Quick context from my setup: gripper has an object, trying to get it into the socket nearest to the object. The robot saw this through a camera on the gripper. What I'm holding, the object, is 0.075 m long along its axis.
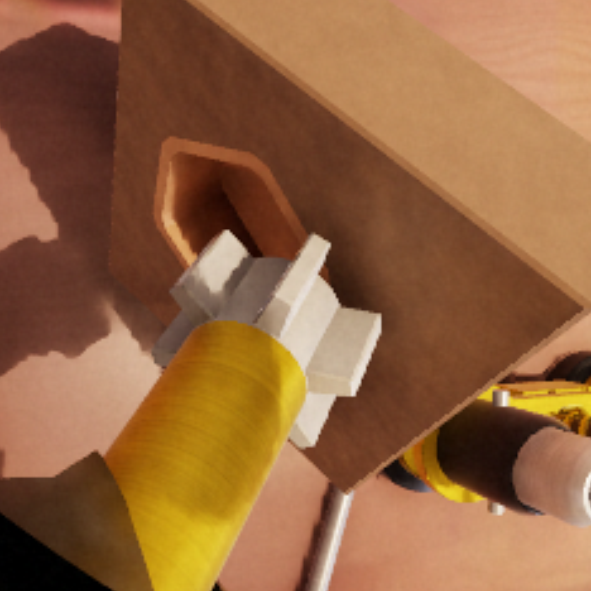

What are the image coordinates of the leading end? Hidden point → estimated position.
[283, 307]
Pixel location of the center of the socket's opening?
[231, 245]
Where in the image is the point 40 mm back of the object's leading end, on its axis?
[176, 485]
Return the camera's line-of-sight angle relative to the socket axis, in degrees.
56 deg
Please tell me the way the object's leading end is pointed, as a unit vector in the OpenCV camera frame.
[0.42, -0.62, 0.66]
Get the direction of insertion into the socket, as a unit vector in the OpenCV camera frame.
[0.68, -0.58, 0.45]
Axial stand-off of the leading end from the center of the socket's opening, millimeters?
7.6 mm
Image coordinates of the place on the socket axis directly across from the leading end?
[204, 266]
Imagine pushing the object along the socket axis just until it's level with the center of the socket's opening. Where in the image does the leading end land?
[310, 283]
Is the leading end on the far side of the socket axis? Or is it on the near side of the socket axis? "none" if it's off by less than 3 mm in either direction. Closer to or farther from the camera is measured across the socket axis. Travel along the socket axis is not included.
near side
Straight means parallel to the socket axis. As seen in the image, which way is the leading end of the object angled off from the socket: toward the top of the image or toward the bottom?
top
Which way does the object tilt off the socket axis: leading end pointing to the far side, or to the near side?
far side
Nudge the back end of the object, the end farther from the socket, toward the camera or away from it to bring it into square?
Away from it
